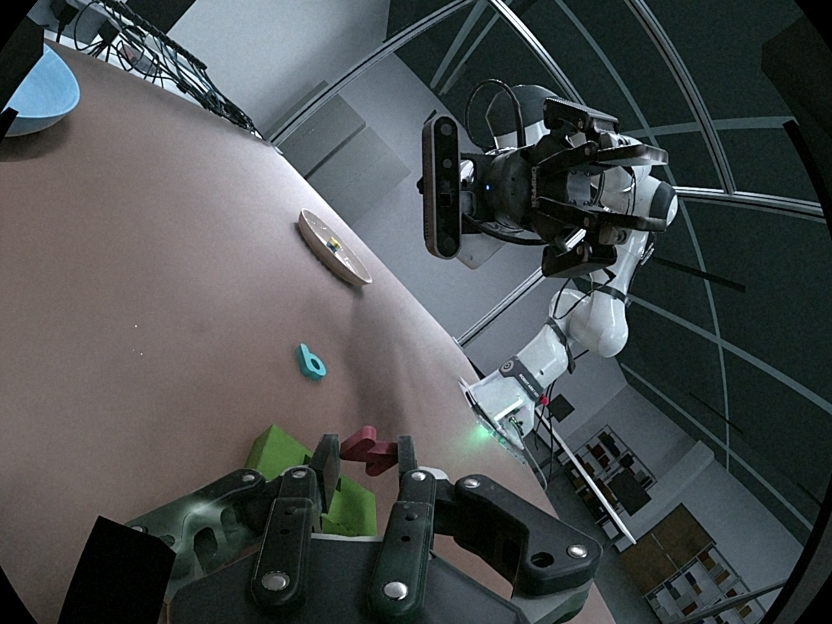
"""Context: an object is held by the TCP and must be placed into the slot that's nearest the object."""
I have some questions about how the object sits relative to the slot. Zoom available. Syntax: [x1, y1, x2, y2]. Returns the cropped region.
[260, 400, 420, 560]
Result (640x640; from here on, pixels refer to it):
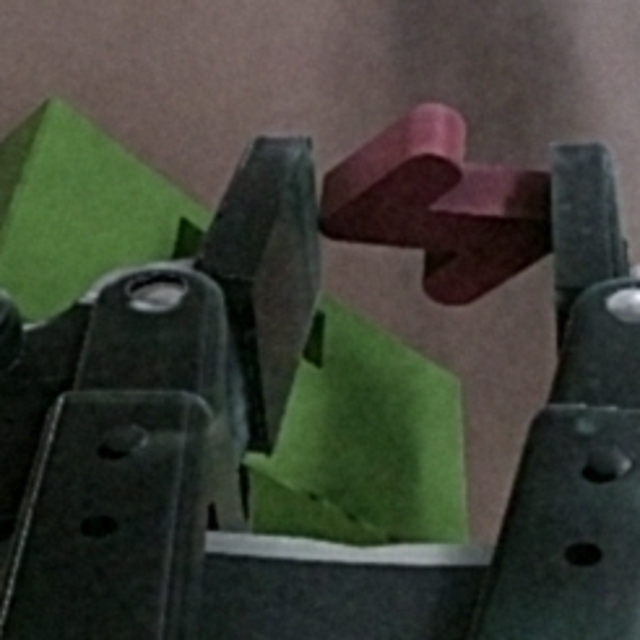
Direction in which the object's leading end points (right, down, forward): [-0.71, 0.65, 0.27]

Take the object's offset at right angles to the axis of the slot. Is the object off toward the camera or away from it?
toward

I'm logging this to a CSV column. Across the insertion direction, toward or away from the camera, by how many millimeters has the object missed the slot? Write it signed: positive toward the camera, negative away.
4.6
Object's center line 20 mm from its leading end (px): (490, 176)
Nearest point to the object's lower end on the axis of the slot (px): (373, 206)
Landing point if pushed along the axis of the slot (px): (258, 336)
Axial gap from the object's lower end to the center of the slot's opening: 24.8 mm
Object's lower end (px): (384, 249)
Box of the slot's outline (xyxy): [169, 214, 325, 370]
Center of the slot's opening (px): (250, 294)

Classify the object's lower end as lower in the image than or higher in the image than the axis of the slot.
Lower

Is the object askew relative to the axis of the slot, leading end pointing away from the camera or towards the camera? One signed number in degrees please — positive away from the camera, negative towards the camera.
+9

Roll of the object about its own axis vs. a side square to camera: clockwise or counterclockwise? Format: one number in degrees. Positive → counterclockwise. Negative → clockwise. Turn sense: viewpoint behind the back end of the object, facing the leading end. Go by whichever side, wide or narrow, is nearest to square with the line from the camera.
+36
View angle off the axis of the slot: 54°
